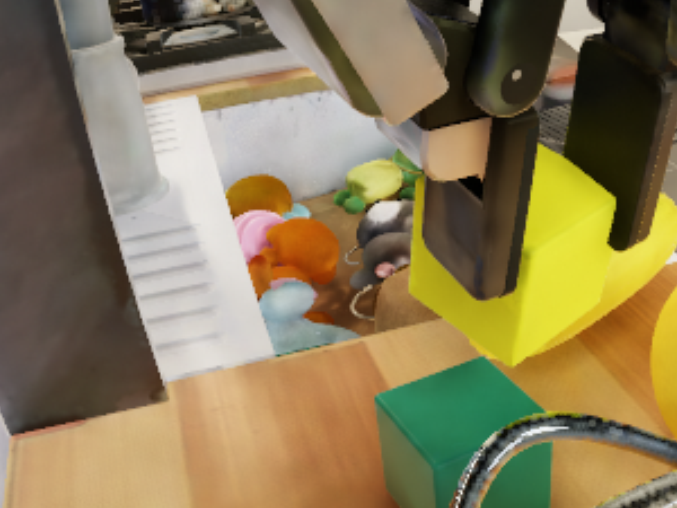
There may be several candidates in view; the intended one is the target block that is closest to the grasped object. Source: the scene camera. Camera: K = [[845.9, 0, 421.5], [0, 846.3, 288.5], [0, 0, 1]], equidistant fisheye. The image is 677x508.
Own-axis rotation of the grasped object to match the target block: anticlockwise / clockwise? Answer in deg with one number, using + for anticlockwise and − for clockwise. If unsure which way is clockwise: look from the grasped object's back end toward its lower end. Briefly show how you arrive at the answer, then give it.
Across its lower end, its midline runs from [455, 264] to [558, 336]
Matched to the target block, that would run from [469, 258] to [543, 344]
So it's rolled about 16° anticlockwise
Answer: -16
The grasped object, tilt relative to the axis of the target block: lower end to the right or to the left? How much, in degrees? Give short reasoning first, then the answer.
Lower end at [504, 298]
10 mm back along its center line: [510, 262]
If it were straight, that would be at [504, 256]
The difference has a component of 6.3 px to the right
At about 4.93 px/mm, that's 6.3 / 4.93 = 1.3 mm
Its back end leans asin(1.3 / 10) = 7° that way, so its lower end points to the left
Answer: left, 7 degrees
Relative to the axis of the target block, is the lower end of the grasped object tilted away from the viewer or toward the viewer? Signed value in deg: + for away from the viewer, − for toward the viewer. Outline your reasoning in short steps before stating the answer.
Lower end at [504, 298]
10 mm back along its center line: [510, 262]
If it were straight, that would be at [504, 256]
The difference has a component of 4.7 px toward the viewer
At about 2.33 px/mm, that's 4.7 / 2.33 = 2.0 mm
Its back end leans asin(2.0 / 10) = 12° that way, so its lower end points away from the viewer
Answer: 12
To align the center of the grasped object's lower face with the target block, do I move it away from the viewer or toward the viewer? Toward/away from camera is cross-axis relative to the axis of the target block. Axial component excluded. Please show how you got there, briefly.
Lower end at [504, 298], target block at [461, 405]
Gap along the axis ≈ 21.8 mm
Pushed straight on, it lands at [506, 383]
Its miss has a component of 20.8 px away from the viewer
Scale that way ≈ 2.74 px/mm
Offset = 20.8 / 2.74 = 7.6 mm
Answer: toward
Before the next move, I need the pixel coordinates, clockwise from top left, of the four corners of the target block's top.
[371, 393], [484, 352], [556, 417], [434, 468]
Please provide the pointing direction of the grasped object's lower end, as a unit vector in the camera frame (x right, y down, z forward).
[-0.06, 0.75, 0.66]
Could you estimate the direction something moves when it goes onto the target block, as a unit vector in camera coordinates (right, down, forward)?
[0.07, 0.87, 0.50]
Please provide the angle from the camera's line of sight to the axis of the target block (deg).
52 degrees
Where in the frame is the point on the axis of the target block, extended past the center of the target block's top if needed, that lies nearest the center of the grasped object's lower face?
[457, 319]
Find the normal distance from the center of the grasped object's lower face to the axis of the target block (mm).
12.5 mm
